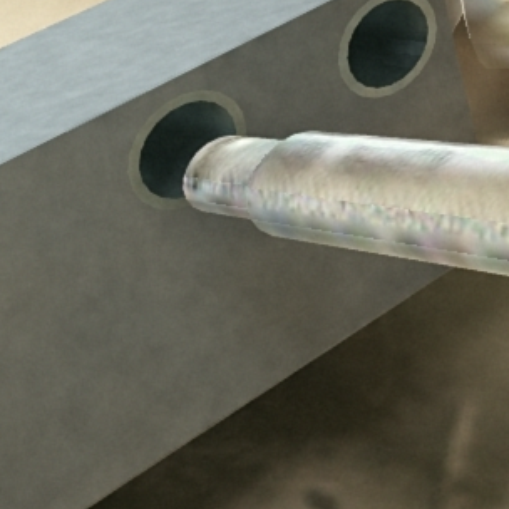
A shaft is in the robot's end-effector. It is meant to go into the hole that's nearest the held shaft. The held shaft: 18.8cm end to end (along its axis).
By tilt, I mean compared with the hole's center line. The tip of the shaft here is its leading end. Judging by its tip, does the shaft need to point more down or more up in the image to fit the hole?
up
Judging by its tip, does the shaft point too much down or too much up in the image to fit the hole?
down
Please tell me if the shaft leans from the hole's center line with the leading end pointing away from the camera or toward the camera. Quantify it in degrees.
Away, 1.8°
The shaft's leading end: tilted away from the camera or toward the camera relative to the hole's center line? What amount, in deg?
Away, 1.8°
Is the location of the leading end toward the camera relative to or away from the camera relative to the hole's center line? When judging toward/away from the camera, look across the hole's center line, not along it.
Toward
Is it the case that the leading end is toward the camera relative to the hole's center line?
Yes
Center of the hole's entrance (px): [188, 149]
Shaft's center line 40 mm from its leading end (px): [431, 198]
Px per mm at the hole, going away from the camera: 5.8
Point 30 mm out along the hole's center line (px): [327, 178]
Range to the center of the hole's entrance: 24.0 cm
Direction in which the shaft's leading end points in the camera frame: [-0.65, -0.06, 0.76]
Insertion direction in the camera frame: [-0.66, -0.13, 0.74]
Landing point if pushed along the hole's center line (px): [148, 157]
